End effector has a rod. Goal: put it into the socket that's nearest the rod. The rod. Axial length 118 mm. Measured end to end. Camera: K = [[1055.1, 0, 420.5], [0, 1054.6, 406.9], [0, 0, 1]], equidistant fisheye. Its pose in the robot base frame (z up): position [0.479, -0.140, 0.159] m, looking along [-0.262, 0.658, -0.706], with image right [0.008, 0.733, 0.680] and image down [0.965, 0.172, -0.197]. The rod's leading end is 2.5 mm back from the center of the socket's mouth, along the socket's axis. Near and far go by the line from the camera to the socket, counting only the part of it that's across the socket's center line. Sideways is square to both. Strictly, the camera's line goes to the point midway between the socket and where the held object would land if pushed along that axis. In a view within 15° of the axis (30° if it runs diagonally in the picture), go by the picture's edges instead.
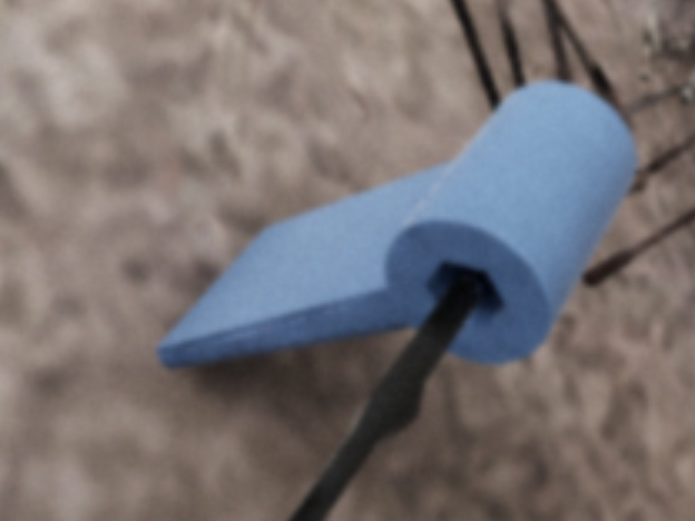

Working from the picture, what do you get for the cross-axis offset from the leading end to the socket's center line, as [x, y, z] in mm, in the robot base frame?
[1.2, 1.6, -4.0]

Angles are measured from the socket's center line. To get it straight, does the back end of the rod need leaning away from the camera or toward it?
Away from the camera

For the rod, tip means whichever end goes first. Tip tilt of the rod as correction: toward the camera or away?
As correction, the tip should be tilted 4° toward the camera.

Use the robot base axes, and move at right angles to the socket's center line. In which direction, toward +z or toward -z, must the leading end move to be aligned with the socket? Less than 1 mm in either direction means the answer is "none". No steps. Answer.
-z

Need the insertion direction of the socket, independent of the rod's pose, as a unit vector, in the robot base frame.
[-0.80, 0.60, 0.00]

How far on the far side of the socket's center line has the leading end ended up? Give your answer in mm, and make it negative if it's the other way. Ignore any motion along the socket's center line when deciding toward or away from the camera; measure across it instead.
-4.5

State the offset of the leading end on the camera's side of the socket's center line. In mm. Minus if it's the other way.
4.5

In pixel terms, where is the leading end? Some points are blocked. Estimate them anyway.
[471, 285]

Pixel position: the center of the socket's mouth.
[465, 295]

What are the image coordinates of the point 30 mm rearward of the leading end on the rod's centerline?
[337, 473]

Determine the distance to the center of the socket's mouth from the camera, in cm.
11.8 cm

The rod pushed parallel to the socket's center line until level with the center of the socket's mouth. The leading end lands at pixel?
[480, 271]
